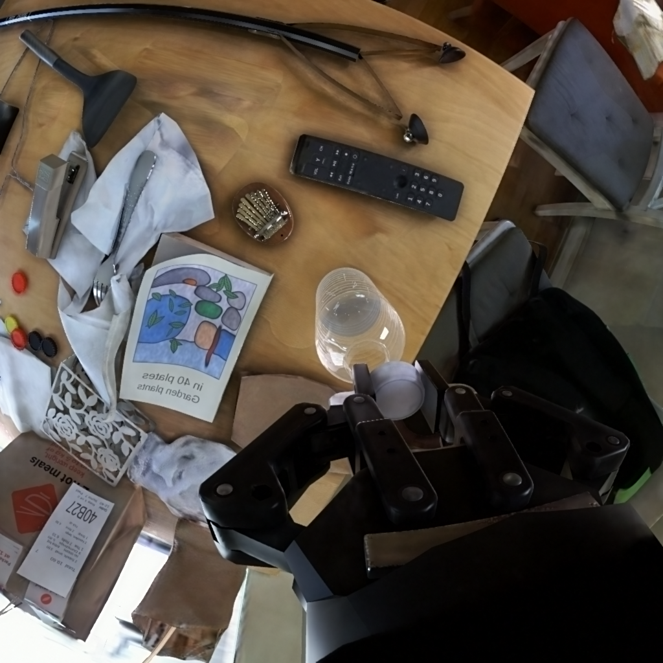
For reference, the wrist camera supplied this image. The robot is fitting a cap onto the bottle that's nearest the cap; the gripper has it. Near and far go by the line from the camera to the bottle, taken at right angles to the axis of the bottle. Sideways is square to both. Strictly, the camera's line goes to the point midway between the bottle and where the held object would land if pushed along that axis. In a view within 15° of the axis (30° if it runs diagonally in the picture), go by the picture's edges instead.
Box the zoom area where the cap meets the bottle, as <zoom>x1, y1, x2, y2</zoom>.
<zoom>330, 280, 470, 420</zoom>
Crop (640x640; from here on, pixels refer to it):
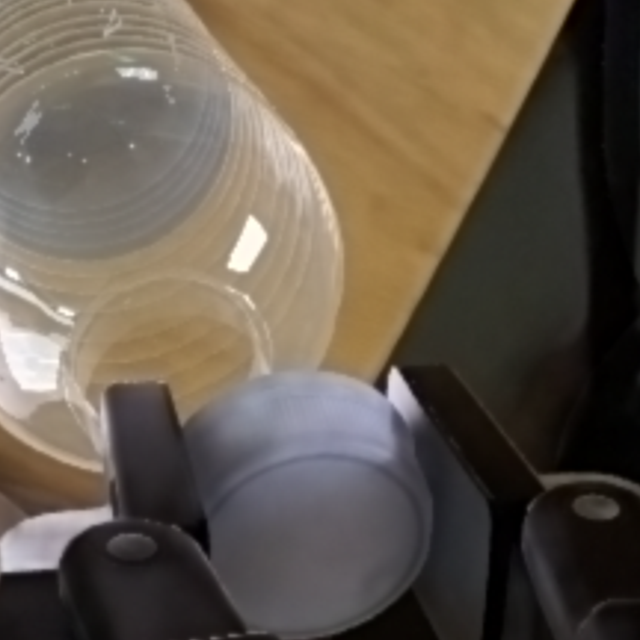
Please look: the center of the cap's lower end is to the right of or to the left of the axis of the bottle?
Right
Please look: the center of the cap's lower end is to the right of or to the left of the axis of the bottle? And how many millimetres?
8 mm right
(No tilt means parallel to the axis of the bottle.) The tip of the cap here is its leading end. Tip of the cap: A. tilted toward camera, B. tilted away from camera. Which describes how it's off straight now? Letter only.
A
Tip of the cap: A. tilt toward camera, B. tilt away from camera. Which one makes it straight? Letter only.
B
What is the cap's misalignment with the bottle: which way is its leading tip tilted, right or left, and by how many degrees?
Right, 4 degrees
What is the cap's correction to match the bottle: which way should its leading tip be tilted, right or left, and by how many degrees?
Left, 4 degrees
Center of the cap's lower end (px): (287, 479)
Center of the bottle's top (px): (169, 372)
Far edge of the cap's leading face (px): (321, 571)
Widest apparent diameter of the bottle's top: 214 px
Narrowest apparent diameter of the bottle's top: 193 px
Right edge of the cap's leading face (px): (412, 436)
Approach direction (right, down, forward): [-0.03, -0.32, 0.95]
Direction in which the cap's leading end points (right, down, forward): [-0.02, -0.46, 0.89]
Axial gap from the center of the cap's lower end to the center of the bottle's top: 36 mm
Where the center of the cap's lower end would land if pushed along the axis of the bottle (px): (232, 352)
